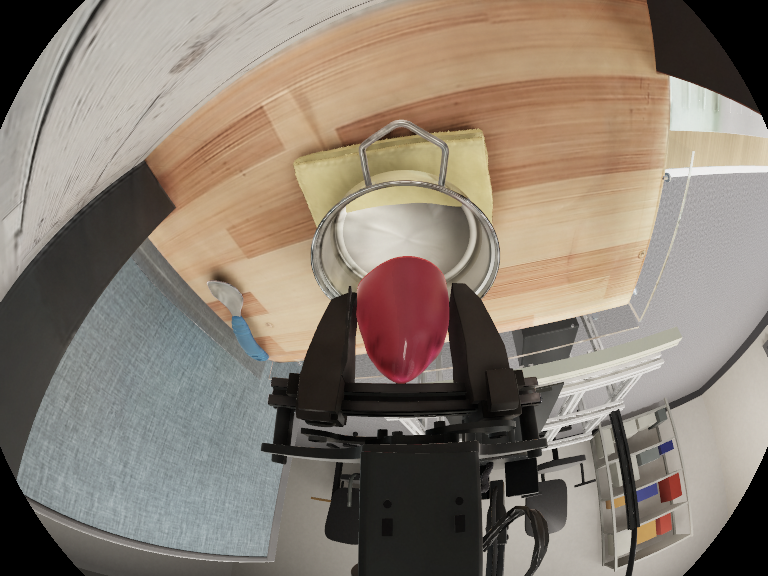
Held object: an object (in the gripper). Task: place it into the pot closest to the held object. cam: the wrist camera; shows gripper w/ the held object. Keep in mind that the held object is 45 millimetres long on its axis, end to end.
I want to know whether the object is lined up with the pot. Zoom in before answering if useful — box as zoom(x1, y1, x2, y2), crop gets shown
zoom(200, 110, 630, 540)
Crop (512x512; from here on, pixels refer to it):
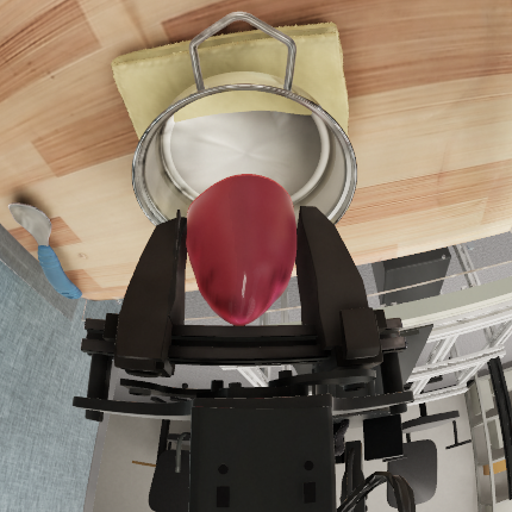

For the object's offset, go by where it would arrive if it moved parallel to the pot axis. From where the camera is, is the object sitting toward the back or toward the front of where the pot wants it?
front

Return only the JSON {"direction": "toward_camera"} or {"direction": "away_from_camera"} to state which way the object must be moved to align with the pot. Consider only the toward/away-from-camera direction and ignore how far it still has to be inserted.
{"direction": "away_from_camera"}

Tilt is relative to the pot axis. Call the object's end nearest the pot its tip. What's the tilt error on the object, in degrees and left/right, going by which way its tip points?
3° left

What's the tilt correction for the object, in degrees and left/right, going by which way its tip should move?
3° right

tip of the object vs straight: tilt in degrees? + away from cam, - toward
-7°

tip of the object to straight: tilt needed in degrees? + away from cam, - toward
+7°

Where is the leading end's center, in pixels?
(242, 213)

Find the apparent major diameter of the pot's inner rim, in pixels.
218

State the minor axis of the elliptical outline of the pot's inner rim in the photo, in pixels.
170

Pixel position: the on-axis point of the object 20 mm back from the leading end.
(243, 259)

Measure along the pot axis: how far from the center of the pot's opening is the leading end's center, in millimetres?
21 mm

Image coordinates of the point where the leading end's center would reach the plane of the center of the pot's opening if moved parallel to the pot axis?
(243, 178)

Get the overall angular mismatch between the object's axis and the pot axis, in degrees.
8
